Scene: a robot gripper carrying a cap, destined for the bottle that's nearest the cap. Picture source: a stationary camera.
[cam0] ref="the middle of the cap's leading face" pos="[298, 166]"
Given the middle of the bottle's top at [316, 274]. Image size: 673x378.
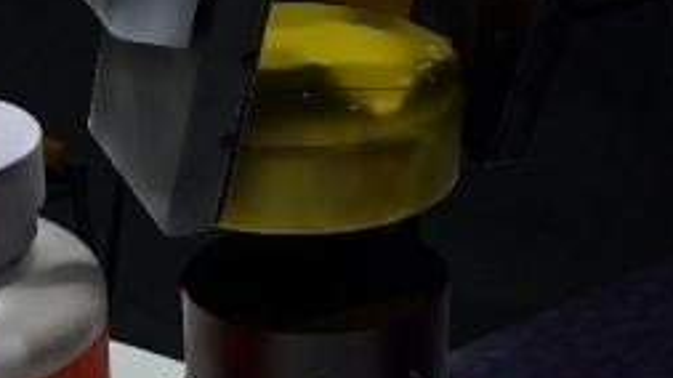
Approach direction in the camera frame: [-0.02, 0.92, 0.40]
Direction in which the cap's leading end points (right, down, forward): [-0.03, 0.91, 0.42]
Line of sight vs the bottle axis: 65 degrees
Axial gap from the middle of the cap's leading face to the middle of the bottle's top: 11 mm
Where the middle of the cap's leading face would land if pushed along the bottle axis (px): [299, 245]
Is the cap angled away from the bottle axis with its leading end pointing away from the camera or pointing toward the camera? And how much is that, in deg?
Away, 1 degree
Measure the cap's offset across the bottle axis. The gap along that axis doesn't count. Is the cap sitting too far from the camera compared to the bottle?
Yes
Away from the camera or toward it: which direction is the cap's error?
Away from the camera.
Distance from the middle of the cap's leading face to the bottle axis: 9 mm
